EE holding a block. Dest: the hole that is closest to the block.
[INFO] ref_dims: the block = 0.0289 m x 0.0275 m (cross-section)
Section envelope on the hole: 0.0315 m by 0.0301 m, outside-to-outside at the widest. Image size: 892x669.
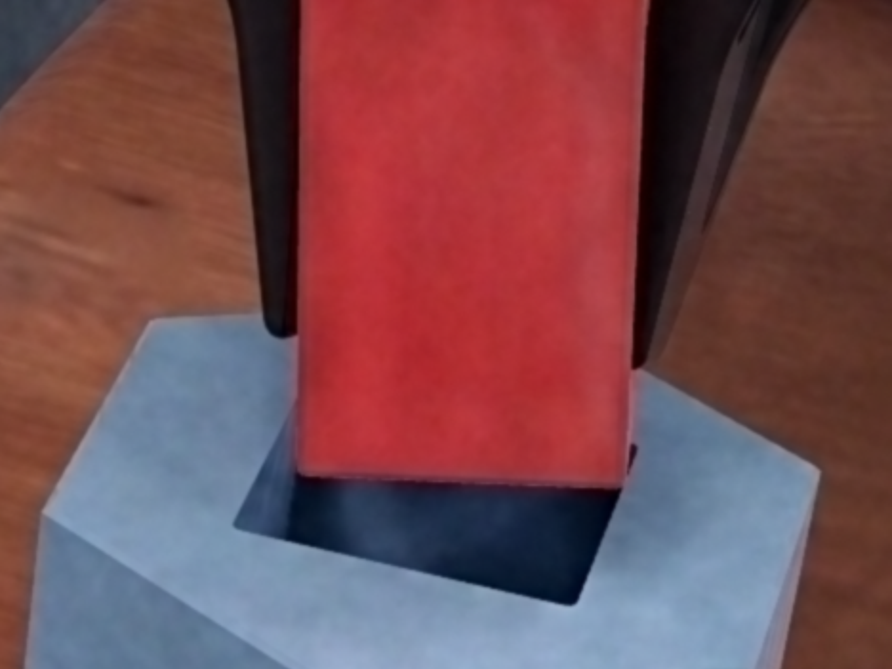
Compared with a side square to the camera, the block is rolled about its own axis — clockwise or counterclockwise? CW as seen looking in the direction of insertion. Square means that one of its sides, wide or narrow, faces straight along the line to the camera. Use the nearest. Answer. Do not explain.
Clockwise
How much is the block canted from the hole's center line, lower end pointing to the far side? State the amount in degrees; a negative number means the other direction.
-9
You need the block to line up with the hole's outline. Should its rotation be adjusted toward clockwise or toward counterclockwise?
It should be adjusted toward clockwise.
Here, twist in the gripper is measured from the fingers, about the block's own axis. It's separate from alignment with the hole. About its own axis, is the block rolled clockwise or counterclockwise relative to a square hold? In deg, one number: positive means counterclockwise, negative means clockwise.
+8
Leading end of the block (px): [470, 428]
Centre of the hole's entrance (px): [438, 485]
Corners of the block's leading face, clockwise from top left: [323, 367], [637, 379], [625, 492], [295, 478]
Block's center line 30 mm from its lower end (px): [477, 109]
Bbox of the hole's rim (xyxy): [230, 370, 639, 607]
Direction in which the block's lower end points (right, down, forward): [0.02, 0.91, 0.42]
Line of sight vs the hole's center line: 59°
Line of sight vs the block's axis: 68°
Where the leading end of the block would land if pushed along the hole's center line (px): [459, 493]
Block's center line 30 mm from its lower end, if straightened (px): [517, 133]
